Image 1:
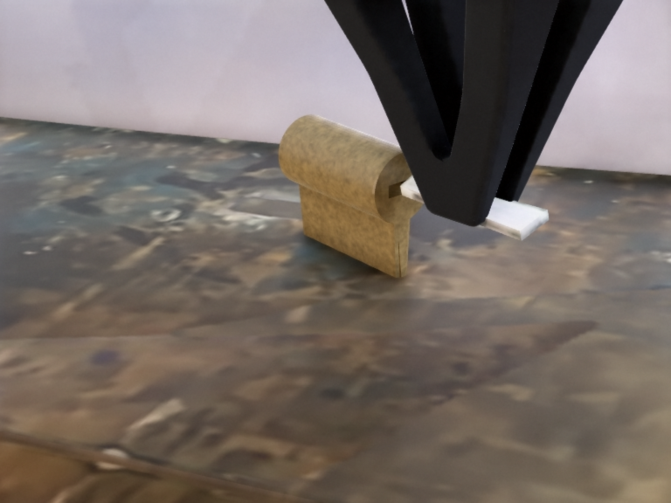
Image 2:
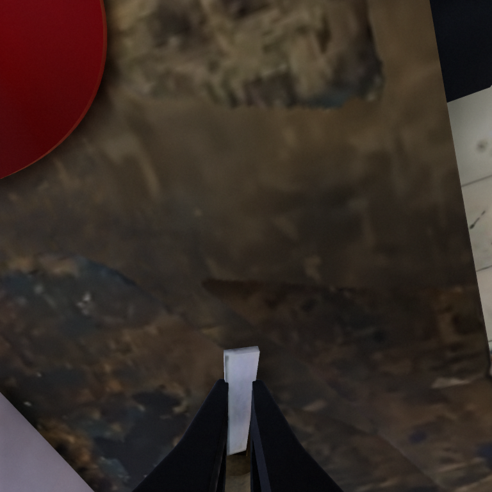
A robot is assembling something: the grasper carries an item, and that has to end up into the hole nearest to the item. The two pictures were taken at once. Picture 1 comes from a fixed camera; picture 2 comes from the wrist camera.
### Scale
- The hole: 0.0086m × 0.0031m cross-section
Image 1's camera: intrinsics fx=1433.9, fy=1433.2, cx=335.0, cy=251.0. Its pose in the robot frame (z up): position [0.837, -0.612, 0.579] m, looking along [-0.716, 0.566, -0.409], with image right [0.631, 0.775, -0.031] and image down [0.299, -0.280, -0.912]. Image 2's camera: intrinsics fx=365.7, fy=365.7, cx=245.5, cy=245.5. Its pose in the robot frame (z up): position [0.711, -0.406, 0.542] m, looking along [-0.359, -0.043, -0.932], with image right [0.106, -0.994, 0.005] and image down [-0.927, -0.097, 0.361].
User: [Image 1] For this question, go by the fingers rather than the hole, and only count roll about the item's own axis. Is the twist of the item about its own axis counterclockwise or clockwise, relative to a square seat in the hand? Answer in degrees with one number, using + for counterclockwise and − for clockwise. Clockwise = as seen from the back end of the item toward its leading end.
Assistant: 11
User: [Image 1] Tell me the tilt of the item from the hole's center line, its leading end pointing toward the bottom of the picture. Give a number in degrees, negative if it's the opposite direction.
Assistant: 3
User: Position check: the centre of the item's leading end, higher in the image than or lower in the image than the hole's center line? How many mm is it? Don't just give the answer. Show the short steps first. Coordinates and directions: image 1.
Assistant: Leading end at [406, 183], hole at [402, 187]
Gap along the axis ≈ 1.7 mm
Pushed straight in, it lands at [401, 181]
Its miss has a component of 5.0 px toward the top of the picture
Scale that way ≈ 4.45 px/mm
Offset = 5.0 / 4.45 = 1.1 mm
Final answer: Higher, 1.1 mm
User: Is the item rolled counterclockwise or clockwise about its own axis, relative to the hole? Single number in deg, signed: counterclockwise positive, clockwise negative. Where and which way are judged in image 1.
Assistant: 12
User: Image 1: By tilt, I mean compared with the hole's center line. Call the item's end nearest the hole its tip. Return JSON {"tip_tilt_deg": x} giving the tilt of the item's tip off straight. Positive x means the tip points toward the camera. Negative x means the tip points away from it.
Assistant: {"tip_tilt_deg": 2}
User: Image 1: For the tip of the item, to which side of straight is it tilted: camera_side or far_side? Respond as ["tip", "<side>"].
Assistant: ["tip", "camera_side"]
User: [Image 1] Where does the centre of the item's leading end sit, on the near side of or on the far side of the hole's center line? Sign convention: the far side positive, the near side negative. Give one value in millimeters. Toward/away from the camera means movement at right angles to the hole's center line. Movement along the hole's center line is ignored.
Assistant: -1.3
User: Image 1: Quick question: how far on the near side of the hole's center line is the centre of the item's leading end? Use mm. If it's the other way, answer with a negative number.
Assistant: 1.3
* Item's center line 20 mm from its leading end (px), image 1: [472, 204]
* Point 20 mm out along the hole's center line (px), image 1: [464, 212]
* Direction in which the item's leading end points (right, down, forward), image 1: [-0.67, -0.26, 0.69]
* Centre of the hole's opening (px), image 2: [233, 450]
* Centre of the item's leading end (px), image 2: [235, 451]
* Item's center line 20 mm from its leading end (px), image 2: [238, 401]
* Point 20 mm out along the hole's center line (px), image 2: [240, 400]
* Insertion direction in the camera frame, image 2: [-0.11, 0.93, 0.36]
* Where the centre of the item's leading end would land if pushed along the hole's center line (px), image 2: [235, 455]
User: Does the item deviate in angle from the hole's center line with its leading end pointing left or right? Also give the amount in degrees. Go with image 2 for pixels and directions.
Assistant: Right, 3°
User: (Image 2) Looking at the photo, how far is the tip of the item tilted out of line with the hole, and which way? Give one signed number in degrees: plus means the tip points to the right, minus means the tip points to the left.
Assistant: 3°
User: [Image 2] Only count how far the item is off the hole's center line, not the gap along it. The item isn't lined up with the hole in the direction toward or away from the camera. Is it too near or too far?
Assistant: Too near
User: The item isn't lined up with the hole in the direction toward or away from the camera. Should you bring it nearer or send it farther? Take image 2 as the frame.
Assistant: Farther
